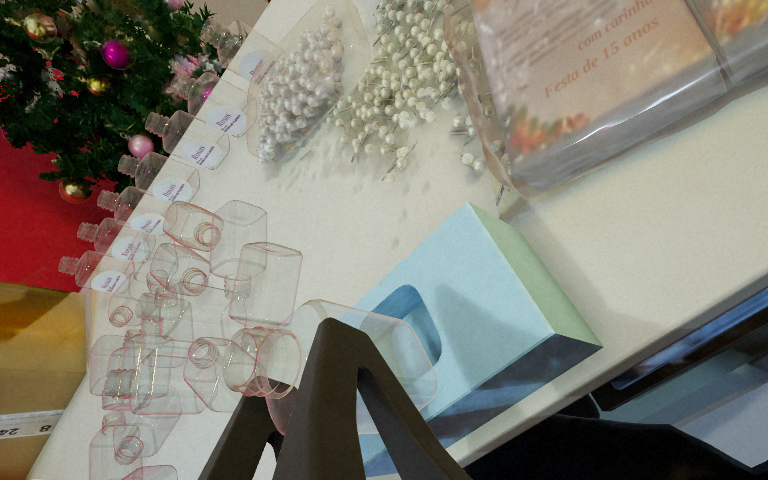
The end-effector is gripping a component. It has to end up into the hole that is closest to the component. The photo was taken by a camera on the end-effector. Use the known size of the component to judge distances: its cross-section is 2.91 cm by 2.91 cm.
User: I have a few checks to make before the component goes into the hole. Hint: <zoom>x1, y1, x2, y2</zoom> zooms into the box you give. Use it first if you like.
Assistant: <zoom>180, 130, 530, 480</zoom>
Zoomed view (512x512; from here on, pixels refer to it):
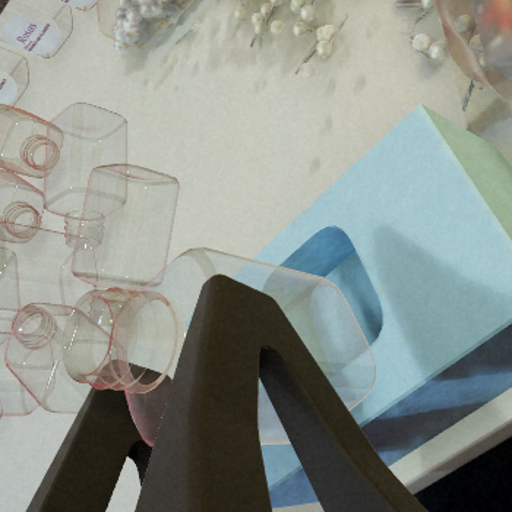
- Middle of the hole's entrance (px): [317, 306]
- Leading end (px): [316, 358]
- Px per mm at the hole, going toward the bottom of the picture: 4.5
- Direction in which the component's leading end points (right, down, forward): [0.63, 0.28, 0.73]
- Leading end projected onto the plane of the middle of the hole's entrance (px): [320, 359]

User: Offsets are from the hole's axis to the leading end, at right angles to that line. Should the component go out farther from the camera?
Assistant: Yes

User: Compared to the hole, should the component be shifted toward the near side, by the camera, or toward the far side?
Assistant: Toward the far side, 2.7 mm.

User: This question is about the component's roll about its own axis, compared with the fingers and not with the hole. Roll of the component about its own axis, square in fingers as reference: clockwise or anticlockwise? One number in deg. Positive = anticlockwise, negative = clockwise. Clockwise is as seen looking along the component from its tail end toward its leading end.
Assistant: 3.5

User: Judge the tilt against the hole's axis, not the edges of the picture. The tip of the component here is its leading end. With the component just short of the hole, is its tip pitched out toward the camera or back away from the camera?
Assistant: Back away from the camera

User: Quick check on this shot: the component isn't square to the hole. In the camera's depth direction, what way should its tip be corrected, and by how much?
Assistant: Toward the camera, 3.7°

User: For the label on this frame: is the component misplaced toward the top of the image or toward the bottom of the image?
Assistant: Bottom

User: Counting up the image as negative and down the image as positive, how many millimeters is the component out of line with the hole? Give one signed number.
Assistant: +11.3 mm

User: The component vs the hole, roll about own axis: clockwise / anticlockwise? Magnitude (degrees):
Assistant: Anticlockwise, 2.3 degrees

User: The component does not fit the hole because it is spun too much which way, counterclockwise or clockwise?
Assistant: counterclockwise
